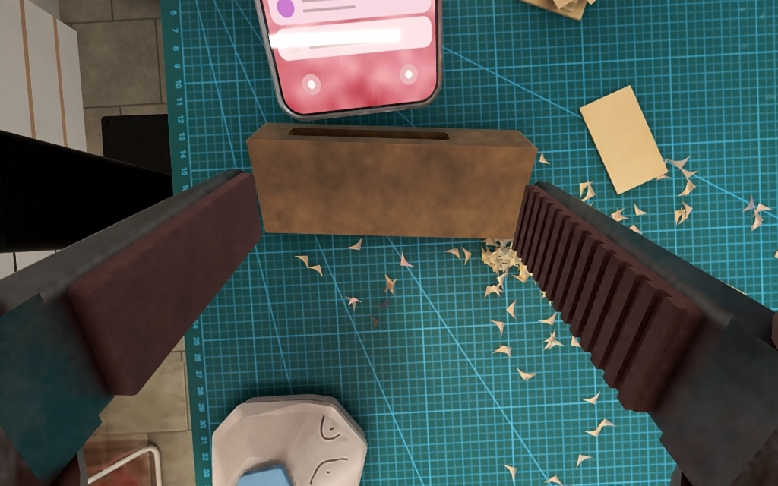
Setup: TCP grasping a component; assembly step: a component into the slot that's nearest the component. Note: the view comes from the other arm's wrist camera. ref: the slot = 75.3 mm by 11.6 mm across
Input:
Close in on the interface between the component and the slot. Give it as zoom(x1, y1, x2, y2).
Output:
zoom(220, 0, 510, 290)
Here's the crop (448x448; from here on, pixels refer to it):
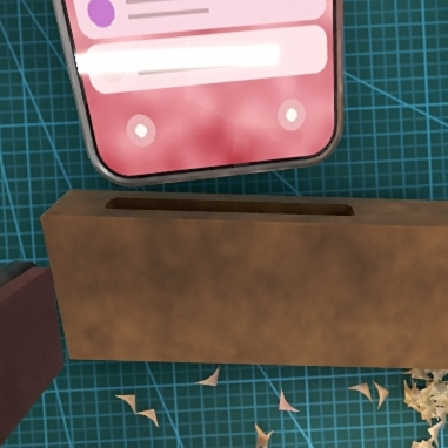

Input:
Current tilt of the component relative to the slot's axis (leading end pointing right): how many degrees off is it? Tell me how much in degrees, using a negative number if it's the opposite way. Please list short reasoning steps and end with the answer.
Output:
Leading end at (221, 175)
30 mm back along its center line: (208, 60)
If it were straight, that would be at (219, 60)
The difference has a component of 11.7 px left
At about 3.69 px/mm, that's 11.7 / 3.69 = 3.2 mm
Its back end leans asin(3.2 / 30) = 6° that way, so its leading end points right
=> 6

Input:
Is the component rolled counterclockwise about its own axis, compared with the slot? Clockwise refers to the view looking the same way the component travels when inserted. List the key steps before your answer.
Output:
Across its leading end, its midline runs from (117, 186) to (321, 163)
Matched to the slot, that would run from (119, 183) to (324, 166)
So it's rolled about 10° counterclockwise
=> yes

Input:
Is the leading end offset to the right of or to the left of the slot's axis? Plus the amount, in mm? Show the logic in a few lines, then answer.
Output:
Leading end at (221, 175), slot at (230, 206)
Gap along the axis ≈ 8.6 mm
Pushed straight in, it lands at (221, 203)
Its miss has a component of 9.1 px left
Scale that way ≈ 3.25 px/mm
Offset = 9.1 / 3.25 = 2.8 mm
=> left, 2.8 mm

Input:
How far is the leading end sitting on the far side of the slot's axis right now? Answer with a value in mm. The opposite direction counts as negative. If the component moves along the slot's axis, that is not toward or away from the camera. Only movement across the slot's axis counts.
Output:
2.6

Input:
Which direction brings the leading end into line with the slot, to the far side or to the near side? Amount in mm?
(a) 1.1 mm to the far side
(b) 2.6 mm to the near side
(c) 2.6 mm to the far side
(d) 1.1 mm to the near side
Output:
b

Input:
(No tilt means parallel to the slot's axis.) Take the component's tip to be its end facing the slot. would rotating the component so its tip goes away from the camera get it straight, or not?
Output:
yes

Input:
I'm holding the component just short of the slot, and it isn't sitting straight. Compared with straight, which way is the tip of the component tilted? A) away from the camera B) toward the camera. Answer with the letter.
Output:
B

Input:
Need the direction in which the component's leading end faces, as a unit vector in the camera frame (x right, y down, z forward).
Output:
[0.08, 0.87, 0.49]

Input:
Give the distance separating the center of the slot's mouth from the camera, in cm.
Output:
17.2 cm
